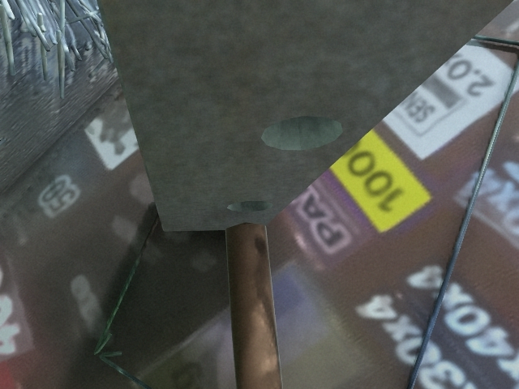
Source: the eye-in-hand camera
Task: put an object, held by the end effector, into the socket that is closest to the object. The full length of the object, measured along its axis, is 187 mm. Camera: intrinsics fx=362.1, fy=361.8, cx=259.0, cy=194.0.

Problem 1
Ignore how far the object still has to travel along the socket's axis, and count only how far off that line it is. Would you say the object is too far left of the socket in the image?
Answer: Yes
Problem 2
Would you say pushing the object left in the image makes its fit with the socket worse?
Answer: Yes
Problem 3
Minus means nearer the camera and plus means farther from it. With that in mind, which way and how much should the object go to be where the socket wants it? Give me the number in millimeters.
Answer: -2 mm
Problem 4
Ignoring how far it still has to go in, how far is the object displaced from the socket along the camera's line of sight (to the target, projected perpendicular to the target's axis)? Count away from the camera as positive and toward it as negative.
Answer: +2 mm
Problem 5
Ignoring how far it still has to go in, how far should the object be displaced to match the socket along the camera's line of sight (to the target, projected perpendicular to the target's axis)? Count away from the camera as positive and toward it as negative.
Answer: -2 mm
